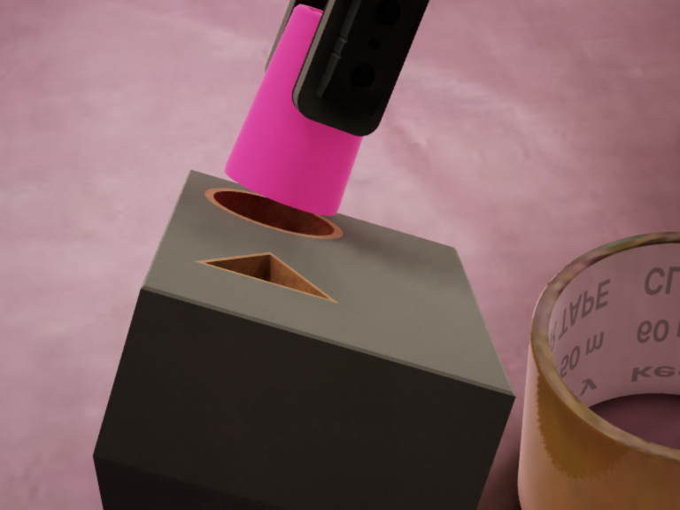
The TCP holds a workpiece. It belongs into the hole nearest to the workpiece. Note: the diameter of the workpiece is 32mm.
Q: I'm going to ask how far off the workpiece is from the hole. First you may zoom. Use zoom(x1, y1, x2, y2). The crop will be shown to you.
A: zoom(180, 90, 410, 320)
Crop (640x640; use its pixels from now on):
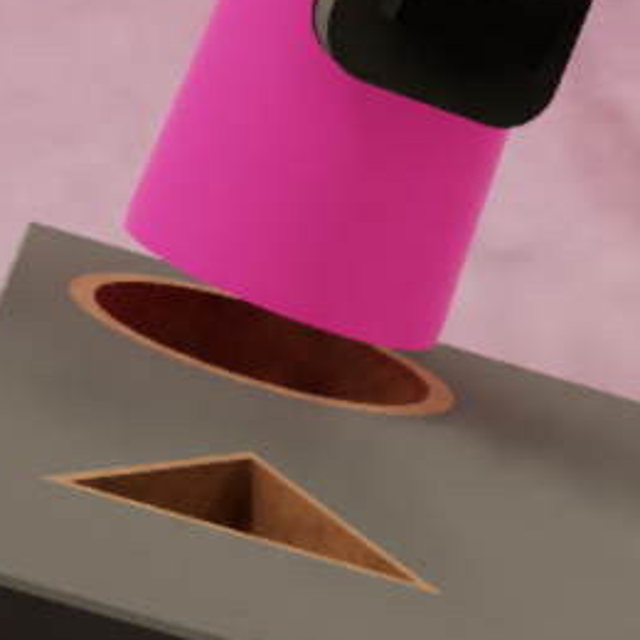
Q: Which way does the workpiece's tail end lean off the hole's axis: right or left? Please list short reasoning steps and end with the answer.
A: Leading end at (280, 281)
10 mm back along its center line: (318, 182)
If it were straight, that would be at (310, 180)
The difference has a component of 8.3 px right
At about 10.75 px/mm, that's 8.3 / 10.75 = 0.8 mm
Its tail end leans asin(0.8 / 10) = 5° that way, so its leading end points left
Final answer: Right
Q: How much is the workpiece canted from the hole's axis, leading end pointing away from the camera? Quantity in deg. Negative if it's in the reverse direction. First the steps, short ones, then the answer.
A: If it were straight, the workpiece would be seen about 79° from end-on
It's seen about 80° from end-on
Its tail end leans 80 - 79 = 1° farther from the camera, so its leading end points closer to the camera
Final answer: -1
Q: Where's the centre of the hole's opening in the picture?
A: (262, 342)
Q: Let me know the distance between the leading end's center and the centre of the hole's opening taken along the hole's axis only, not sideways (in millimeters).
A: 6.0 mm
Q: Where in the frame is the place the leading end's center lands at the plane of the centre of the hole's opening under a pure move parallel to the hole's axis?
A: (262, 341)
